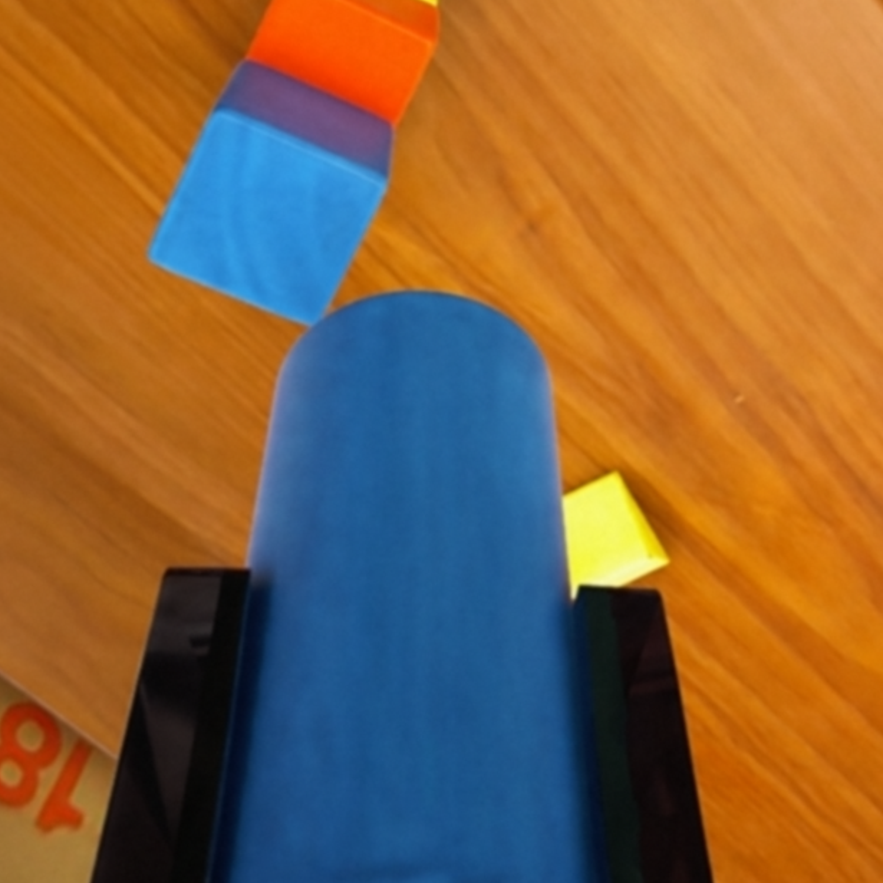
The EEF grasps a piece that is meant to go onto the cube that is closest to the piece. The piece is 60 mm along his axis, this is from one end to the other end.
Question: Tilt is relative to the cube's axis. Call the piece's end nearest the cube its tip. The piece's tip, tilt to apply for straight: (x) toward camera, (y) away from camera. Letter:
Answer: y
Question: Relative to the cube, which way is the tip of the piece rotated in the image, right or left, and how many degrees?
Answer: Left, 2 degrees
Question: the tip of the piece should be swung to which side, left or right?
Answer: right
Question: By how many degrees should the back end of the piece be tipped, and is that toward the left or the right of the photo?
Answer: 2°, toward the left.
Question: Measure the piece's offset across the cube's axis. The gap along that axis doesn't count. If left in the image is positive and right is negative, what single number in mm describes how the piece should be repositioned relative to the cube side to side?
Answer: +23 mm
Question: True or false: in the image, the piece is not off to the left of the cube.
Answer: True
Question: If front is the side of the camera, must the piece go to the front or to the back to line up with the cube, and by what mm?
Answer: To the back, 11 mm.
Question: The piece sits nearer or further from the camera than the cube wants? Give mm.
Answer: Nearer, 11 mm.
